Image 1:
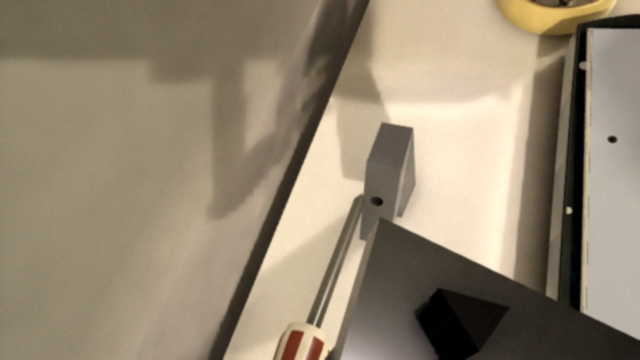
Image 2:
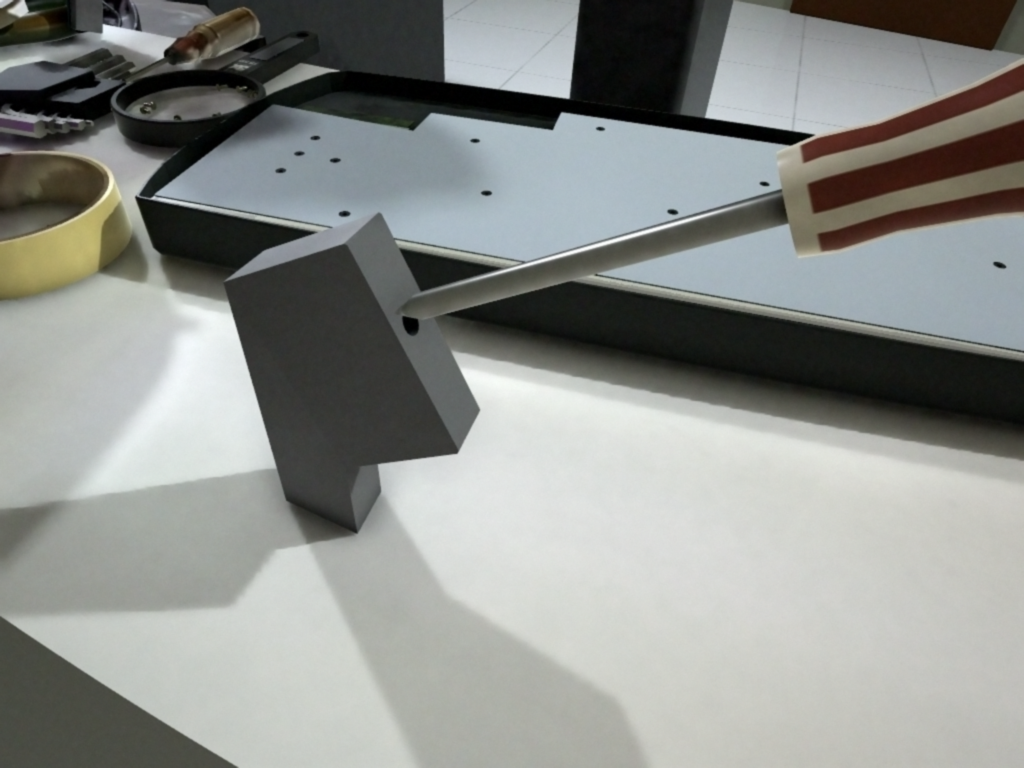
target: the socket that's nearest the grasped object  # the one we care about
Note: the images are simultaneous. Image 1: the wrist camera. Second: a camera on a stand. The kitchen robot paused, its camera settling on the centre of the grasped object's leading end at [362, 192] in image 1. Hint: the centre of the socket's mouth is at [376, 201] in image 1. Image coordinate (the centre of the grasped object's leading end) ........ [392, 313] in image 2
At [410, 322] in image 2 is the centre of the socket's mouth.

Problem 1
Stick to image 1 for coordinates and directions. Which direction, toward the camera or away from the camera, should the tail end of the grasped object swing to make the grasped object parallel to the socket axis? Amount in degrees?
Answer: 1° away
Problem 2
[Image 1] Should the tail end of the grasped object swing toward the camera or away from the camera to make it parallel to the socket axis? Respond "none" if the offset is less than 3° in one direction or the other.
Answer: none
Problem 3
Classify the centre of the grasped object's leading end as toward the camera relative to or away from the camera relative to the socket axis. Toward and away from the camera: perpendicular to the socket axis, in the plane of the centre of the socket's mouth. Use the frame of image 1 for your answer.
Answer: Toward
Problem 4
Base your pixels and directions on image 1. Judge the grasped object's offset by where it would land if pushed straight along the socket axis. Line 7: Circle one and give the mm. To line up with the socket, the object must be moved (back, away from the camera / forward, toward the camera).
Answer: Back, away from the camera, 4.8 mm
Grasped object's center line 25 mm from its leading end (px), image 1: [349, 228]
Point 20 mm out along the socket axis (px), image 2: [488, 304]
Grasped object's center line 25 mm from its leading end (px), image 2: [494, 286]
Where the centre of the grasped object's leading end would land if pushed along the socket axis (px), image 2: [385, 315]
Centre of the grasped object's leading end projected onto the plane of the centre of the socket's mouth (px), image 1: [363, 189]
